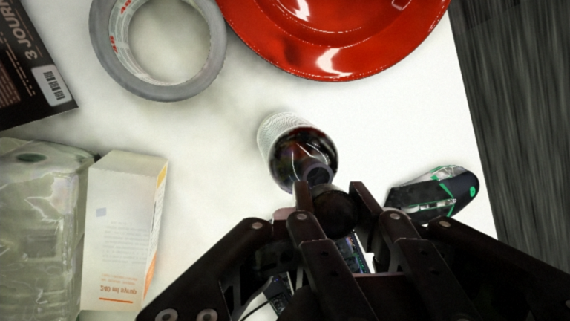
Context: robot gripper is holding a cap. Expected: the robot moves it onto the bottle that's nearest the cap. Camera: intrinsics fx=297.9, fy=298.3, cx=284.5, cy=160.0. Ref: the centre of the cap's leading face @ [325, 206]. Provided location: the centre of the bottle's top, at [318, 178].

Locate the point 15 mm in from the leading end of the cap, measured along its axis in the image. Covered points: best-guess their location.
[331, 213]
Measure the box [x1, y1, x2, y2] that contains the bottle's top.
[302, 163, 333, 192]
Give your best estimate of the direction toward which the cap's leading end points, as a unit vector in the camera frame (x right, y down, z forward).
[-0.06, -0.09, 0.99]
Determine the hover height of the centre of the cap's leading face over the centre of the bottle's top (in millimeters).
38.1
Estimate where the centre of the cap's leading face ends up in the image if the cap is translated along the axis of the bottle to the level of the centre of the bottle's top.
[307, 181]
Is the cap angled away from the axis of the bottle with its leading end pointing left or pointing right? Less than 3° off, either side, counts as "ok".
right
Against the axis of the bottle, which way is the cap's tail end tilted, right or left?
left
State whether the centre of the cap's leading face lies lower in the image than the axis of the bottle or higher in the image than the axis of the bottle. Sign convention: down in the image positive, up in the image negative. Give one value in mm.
2.2
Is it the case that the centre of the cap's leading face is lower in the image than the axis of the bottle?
yes
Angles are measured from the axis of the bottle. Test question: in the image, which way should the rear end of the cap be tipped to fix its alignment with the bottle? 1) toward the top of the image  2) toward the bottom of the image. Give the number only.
2
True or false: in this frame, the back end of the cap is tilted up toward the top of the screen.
True
